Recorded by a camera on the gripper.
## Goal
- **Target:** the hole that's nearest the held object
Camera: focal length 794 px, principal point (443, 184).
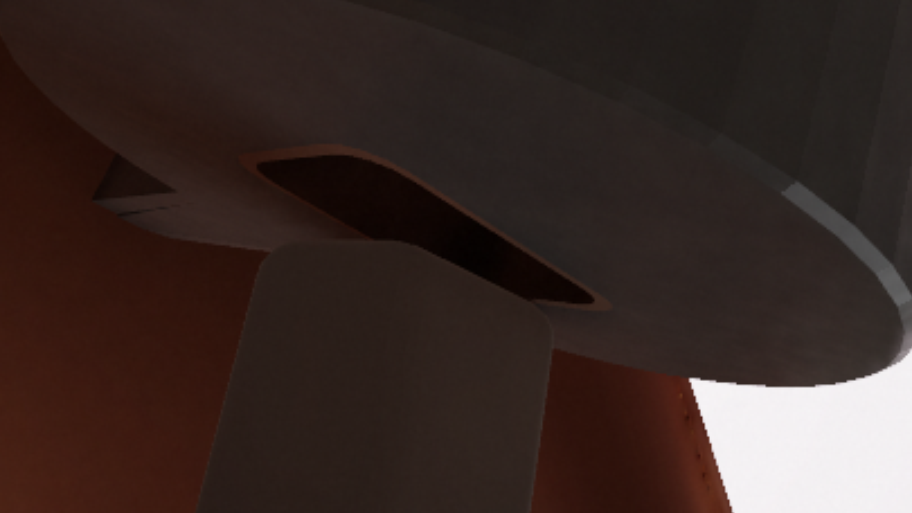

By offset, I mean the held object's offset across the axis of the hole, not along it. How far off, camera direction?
6.1 mm too far from the camera.
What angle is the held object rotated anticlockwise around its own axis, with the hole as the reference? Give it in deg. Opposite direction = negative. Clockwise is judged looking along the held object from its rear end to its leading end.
-13
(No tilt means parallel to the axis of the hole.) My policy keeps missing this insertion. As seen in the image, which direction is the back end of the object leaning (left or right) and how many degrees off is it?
Right, 10 degrees
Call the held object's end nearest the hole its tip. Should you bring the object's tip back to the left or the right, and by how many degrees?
The right, 10°
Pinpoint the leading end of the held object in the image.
(420, 271)
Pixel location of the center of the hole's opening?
(425, 236)
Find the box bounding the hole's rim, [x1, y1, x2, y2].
[238, 151, 613, 308]
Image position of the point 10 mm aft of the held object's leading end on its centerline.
(401, 374)
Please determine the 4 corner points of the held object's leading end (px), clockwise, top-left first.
(264, 231), (408, 230), (559, 307), (429, 299)
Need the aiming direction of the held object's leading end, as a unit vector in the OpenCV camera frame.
[0.18, -0.94, 0.30]
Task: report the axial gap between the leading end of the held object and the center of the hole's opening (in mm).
2.0 mm
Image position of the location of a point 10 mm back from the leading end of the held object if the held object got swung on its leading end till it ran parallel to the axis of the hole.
(383, 369)
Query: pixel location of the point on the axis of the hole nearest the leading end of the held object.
(418, 256)
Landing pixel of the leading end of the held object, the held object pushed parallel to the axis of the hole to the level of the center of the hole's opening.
(428, 252)
